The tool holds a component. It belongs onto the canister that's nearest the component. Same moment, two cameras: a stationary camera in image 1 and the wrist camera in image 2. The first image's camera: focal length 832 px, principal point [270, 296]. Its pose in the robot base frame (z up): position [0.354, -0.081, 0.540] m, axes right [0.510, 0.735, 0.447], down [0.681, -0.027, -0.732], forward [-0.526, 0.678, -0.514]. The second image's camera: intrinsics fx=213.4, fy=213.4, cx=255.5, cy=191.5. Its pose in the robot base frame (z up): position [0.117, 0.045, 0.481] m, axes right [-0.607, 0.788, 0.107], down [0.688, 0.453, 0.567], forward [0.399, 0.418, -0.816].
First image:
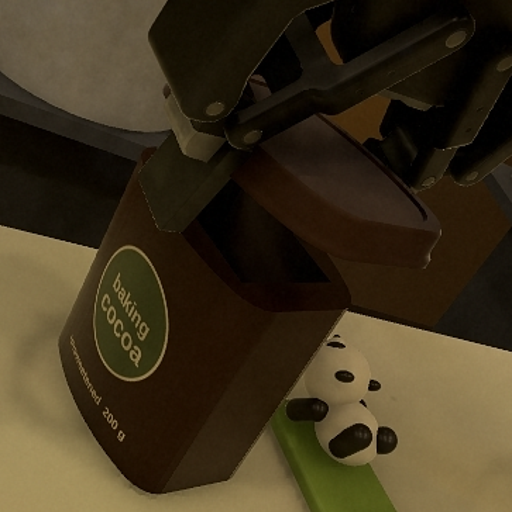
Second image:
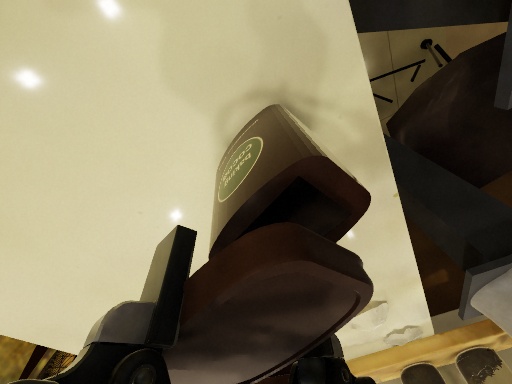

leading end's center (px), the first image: [291, 173]
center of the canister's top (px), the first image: [244, 224]
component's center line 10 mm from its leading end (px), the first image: [306, 146]
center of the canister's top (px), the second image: [285, 234]
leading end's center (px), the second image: [247, 313]
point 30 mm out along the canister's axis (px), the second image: [299, 283]
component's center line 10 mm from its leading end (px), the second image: [251, 339]
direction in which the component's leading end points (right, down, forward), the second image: [-0.21, -0.56, 0.80]
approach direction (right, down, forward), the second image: [-0.11, -0.57, 0.82]
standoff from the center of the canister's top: 37.1 mm
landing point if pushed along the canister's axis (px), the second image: [242, 246]
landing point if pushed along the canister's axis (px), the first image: [241, 260]

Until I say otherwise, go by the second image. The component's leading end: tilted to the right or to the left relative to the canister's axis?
left

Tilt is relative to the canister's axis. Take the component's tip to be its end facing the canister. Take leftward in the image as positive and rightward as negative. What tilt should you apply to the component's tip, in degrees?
-6°

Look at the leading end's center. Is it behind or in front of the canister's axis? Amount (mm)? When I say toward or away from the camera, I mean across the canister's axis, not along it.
behind, 3.4 mm

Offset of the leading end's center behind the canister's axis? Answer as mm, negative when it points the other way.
3.4

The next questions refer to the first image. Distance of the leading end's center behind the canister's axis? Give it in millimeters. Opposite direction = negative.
-24.7
